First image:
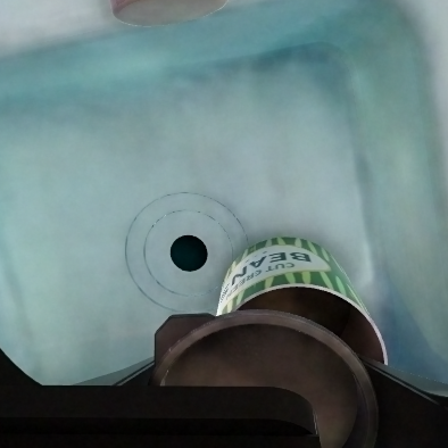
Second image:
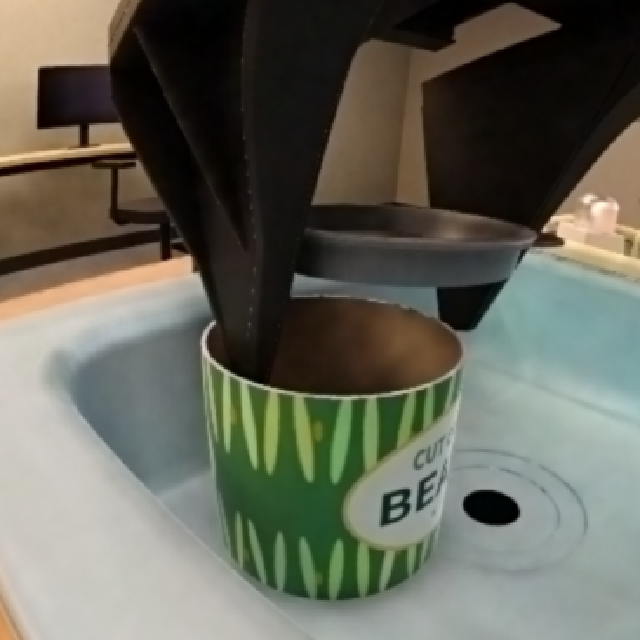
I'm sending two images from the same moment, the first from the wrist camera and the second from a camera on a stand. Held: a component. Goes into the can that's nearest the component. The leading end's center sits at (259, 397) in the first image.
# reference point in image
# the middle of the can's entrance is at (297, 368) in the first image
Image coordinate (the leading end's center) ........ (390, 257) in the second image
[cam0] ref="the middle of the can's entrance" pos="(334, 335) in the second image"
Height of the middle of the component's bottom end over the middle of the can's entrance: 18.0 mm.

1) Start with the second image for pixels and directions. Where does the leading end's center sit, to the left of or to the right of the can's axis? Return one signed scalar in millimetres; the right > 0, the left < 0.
11.7
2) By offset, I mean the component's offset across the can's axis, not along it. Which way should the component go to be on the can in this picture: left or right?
left
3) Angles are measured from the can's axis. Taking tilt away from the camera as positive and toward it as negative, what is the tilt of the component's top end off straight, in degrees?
+3°
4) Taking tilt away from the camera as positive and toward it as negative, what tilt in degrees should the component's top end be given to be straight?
-3°
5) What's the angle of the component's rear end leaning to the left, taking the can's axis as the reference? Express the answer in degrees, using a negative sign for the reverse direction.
1
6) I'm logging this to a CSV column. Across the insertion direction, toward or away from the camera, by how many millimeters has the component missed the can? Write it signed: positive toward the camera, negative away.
-6.2
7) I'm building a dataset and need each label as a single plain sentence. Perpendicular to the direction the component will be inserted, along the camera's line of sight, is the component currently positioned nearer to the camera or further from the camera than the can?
It is positioned further from the camera.
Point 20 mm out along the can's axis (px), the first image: (303, 409)
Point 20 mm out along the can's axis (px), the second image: (339, 251)
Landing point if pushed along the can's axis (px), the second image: (384, 329)
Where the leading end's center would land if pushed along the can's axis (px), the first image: (259, 362)
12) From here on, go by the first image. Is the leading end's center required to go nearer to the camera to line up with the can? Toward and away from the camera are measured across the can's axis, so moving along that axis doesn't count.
No
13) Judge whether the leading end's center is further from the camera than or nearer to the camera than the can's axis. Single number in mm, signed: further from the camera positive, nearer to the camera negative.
-3.5
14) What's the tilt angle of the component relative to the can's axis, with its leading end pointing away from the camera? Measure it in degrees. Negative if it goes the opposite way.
-3
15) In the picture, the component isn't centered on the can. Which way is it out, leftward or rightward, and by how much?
Leftward, 12.8 mm
